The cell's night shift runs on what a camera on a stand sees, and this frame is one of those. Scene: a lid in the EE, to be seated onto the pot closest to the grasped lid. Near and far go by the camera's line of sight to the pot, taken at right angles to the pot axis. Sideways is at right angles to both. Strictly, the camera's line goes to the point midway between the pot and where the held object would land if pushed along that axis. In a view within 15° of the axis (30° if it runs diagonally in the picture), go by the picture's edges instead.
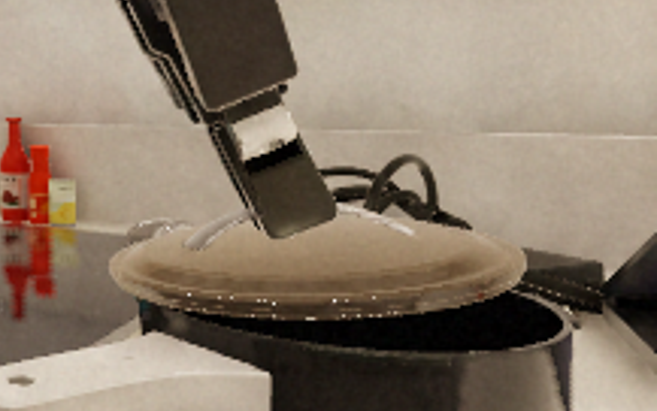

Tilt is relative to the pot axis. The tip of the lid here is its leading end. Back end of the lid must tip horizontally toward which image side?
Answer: Right
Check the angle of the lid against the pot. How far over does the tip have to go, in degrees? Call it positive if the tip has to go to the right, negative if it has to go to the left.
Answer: -6°
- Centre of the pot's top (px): [331, 294]
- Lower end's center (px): [299, 268]
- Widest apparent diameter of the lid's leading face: 407 px
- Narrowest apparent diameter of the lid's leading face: 86 px
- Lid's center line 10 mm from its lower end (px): [294, 236]
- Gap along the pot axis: 7.2 mm
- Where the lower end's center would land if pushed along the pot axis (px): [301, 292]
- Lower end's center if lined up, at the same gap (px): [330, 269]
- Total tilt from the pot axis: 6°
